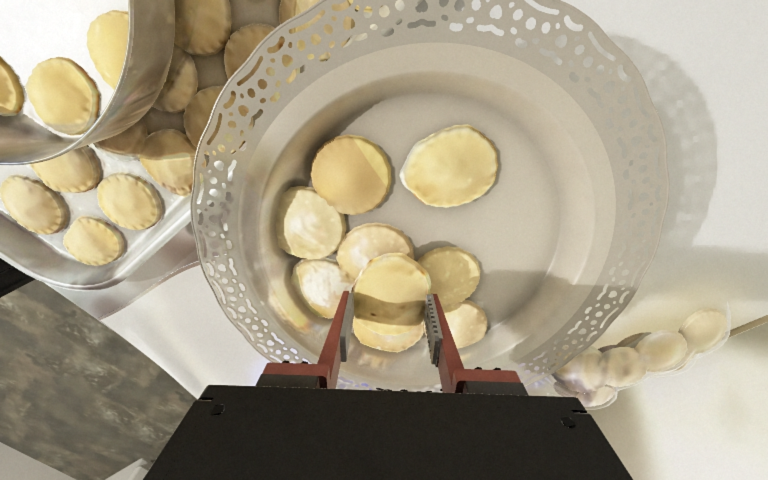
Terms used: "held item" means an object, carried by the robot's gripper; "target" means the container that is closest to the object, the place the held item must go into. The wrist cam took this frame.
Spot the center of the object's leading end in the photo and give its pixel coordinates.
(391, 295)

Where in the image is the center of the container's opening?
(442, 250)

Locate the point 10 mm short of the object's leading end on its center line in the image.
(391, 303)

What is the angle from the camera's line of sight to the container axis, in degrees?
29 degrees

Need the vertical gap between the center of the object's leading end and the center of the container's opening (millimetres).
10 mm

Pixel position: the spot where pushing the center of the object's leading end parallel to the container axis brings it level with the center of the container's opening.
(391, 286)

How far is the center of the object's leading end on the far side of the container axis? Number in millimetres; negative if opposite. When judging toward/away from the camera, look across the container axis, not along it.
23

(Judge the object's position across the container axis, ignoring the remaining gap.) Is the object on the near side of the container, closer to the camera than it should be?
No

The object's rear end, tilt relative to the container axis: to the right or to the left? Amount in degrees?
Right, 1 degree

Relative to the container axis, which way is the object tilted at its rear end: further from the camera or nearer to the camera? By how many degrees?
Nearer, 6 degrees

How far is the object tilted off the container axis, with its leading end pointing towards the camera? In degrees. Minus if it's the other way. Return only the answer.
-6

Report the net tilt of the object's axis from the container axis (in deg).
6 degrees
